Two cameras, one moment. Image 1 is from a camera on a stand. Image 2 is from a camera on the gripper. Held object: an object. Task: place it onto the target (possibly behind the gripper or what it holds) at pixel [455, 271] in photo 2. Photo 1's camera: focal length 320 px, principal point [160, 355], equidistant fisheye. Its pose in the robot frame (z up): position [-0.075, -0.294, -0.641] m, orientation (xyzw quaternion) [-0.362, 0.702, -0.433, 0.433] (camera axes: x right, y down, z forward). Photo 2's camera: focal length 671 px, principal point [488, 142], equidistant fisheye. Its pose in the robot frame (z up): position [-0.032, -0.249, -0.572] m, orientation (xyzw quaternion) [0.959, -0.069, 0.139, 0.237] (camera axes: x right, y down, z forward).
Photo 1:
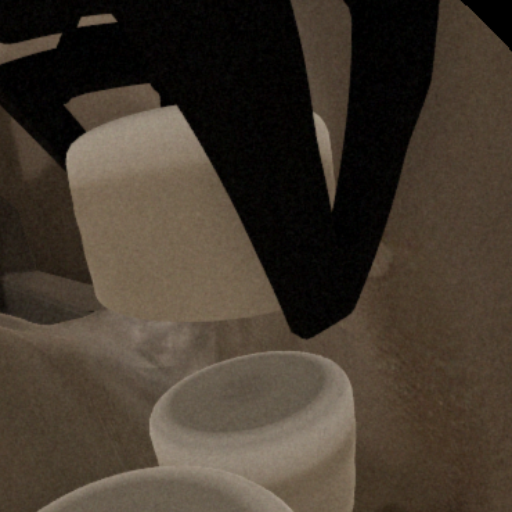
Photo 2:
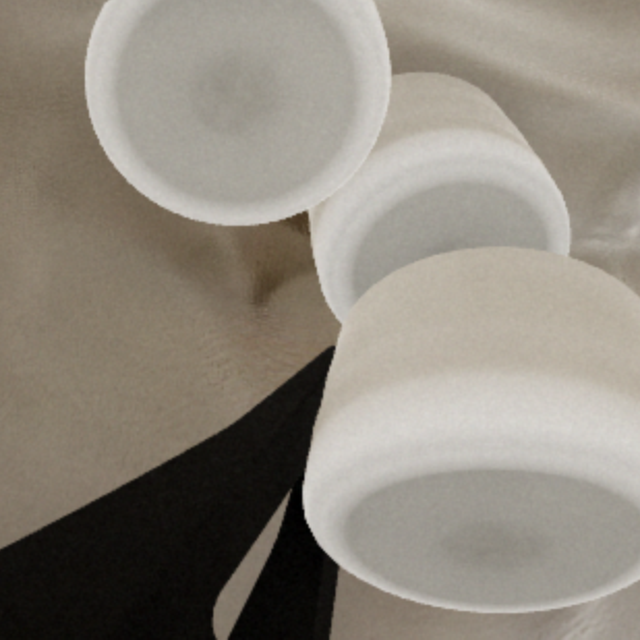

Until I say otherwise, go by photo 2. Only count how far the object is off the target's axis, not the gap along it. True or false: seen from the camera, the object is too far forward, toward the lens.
True
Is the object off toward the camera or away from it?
toward
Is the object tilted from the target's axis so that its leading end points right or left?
Right
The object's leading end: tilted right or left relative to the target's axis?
Right
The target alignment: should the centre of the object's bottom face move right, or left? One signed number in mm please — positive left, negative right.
-0.5
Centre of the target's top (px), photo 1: [244, 384]
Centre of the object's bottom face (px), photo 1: [213, 265]
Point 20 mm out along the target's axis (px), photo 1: [225, 307]
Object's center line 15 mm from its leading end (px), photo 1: [205, 199]
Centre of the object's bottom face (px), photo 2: [500, 377]
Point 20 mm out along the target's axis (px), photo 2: [486, 338]
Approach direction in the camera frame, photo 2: [-0.30, -0.44, 0.85]
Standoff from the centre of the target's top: 30.1 mm
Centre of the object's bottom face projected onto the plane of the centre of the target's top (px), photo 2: [452, 269]
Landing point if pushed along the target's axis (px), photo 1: [244, 386]
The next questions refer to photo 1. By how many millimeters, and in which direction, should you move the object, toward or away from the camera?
0.8 mm away from the camera
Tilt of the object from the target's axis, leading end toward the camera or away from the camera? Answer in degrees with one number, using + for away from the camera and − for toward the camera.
17
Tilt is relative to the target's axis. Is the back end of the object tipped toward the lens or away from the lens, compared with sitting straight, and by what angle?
Toward the lens, 17°
